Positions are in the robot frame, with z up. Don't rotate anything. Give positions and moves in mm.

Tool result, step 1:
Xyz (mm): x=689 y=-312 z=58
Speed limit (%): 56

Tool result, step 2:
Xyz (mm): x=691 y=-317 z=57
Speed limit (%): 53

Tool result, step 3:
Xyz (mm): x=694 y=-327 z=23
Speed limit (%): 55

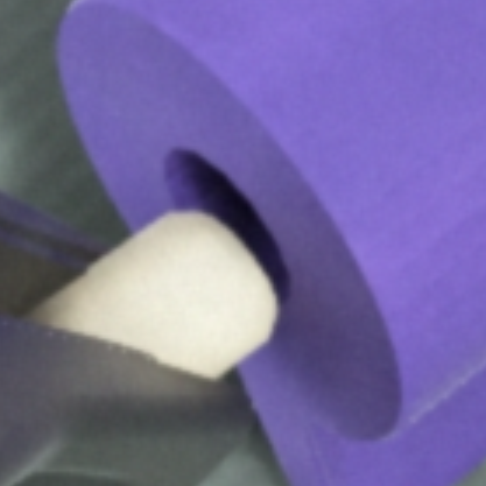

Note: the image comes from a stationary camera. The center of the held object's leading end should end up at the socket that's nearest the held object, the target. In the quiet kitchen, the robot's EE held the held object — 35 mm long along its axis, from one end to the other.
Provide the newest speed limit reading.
55%
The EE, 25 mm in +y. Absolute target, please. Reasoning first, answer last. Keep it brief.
Now at x=694 y=-327 z=23
Move by x=0 y=25 z=0
x: 694 + 0 = 694
y: -327 + 25 = -302
z: 23 + 0 = 23
Final answer: x=694 y=-302 z=23
